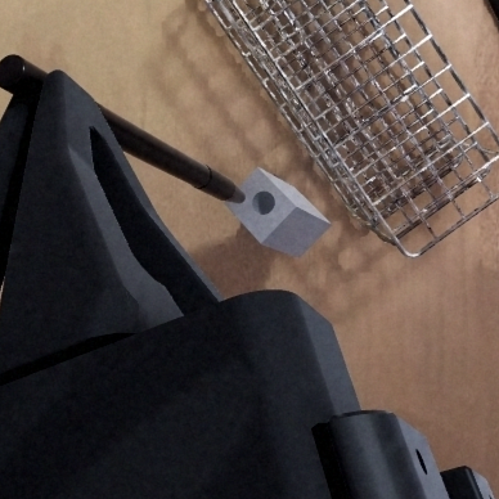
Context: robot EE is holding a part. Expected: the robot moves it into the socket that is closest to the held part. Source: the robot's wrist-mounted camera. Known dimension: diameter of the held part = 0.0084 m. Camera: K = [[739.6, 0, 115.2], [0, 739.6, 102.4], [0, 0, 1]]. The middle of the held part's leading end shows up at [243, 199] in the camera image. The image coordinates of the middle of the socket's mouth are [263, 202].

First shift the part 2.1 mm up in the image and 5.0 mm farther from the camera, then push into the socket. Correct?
Not yet. Tilt the part's tail end 4° farther from the camera, pivoting on its leading end. Then make that move, and guide it straight in.
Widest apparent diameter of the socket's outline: 24 px
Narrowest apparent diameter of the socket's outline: 23 px
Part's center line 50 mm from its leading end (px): [189, 169]
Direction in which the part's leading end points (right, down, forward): [0.48, 0.29, 0.83]
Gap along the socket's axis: 27.5 mm
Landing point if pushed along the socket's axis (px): [271, 212]
